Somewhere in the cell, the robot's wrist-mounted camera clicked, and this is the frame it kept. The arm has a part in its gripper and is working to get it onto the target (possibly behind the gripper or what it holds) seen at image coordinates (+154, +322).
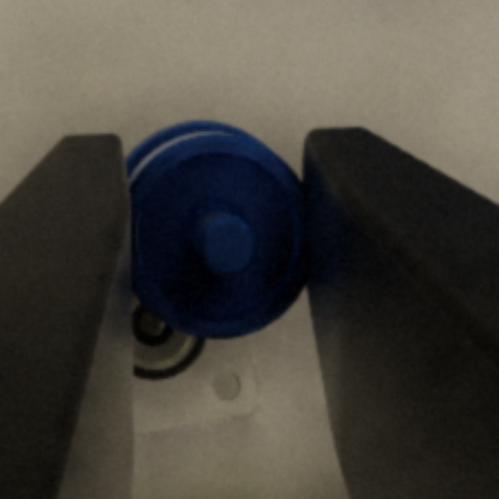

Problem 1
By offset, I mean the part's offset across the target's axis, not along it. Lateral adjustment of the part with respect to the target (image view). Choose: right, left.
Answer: Left

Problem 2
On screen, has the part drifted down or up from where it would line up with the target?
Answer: Up

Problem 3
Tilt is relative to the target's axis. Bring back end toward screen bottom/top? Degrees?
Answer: Toward screen top, 9°

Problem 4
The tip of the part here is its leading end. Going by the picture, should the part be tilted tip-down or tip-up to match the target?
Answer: tip-down

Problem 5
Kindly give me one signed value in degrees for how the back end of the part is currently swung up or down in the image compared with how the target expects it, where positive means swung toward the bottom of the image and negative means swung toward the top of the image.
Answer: +9°
